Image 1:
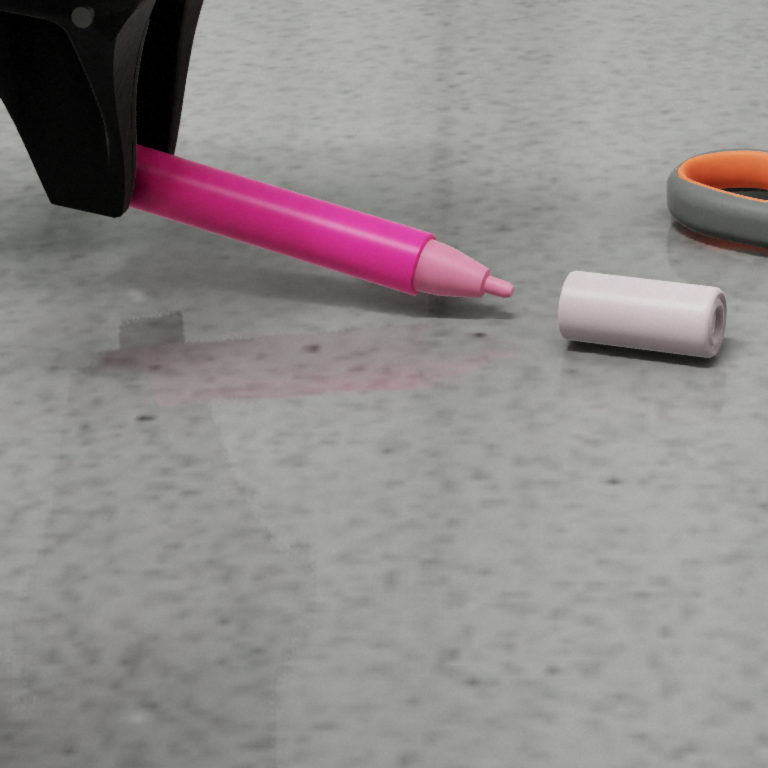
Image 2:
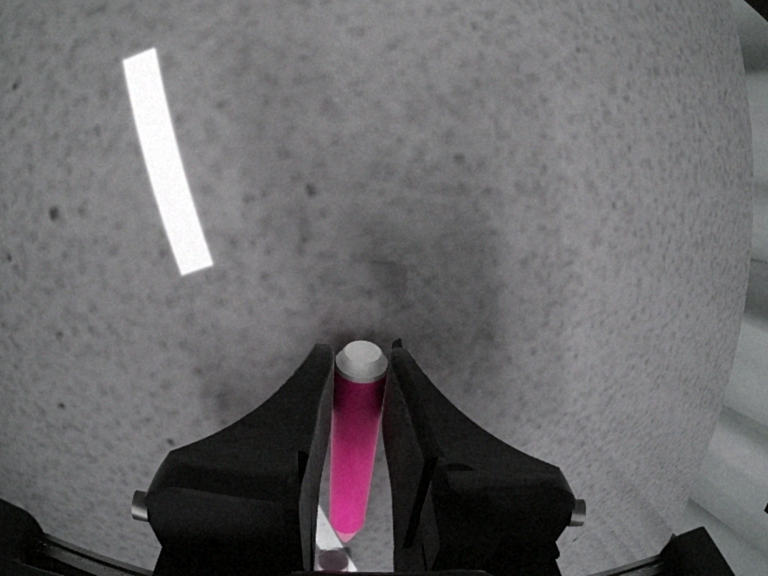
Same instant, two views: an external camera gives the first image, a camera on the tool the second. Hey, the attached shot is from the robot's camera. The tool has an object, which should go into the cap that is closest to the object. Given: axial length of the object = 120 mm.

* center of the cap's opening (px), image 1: (570, 305)
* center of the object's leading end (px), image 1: (512, 291)
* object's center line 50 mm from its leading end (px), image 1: (321, 233)
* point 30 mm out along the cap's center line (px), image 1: (451, 290)
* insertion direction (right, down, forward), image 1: [0.91, 0.13, -0.39]
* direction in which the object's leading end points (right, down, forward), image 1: [0.91, 0.30, -0.27]
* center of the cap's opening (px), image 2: (332, 561)
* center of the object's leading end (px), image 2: (345, 539)
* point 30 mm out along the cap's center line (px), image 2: (333, 526)
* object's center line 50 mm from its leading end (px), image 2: (349, 487)
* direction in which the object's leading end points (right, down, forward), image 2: [-0.11, 0.88, 0.47]
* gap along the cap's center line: 17 mm
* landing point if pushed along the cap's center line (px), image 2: (344, 558)
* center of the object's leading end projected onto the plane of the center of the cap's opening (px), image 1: (579, 300)

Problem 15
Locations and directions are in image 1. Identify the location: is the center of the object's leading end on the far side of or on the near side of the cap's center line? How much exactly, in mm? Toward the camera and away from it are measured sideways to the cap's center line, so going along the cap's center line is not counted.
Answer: far side, 6 mm

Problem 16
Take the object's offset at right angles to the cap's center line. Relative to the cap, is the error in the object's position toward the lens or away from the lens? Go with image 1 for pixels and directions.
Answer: Away from the lens

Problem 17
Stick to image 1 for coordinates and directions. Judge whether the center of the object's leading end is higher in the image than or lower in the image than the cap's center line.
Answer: higher

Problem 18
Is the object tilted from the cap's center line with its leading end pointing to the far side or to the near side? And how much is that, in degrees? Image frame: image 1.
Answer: far side, 6 degrees

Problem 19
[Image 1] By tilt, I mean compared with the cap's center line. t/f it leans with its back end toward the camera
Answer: true

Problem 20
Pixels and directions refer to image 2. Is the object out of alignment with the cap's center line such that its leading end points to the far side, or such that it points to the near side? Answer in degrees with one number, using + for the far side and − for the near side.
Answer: +12

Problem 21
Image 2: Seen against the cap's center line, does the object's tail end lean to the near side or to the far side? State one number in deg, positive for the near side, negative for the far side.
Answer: +12
